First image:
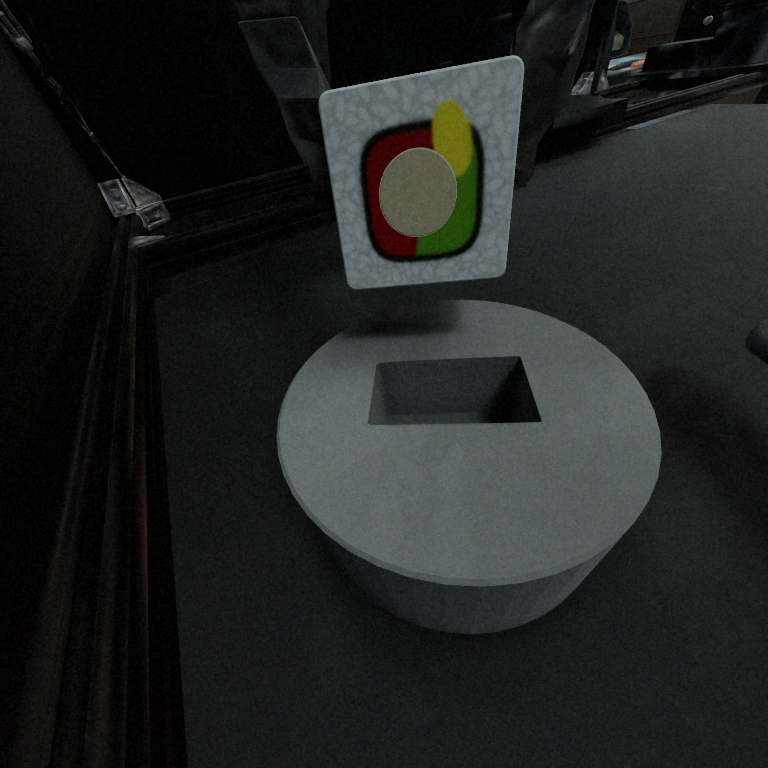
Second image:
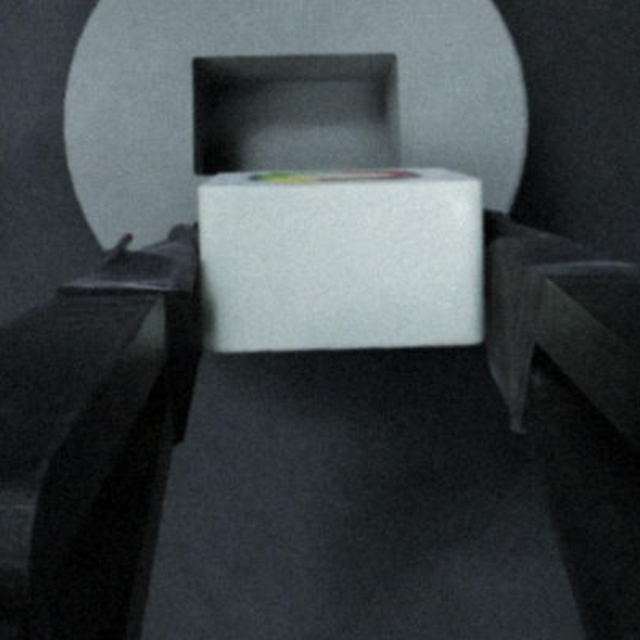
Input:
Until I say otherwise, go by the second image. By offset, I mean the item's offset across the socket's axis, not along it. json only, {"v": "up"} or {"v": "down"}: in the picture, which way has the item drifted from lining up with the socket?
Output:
{"v": "down"}
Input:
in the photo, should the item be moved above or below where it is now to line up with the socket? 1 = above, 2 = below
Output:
1
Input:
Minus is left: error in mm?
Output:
5.6 mm
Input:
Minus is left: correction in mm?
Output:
-5.6 mm
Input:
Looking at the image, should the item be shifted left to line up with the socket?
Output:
Yes
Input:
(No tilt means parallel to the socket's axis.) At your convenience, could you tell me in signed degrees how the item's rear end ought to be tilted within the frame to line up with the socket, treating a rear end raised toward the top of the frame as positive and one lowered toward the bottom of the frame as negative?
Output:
+11°
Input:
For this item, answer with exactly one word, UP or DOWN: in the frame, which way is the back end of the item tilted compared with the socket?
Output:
DOWN
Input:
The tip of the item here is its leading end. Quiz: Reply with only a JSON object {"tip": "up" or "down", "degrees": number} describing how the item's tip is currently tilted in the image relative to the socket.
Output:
{"tip": "up", "degrees": 11}
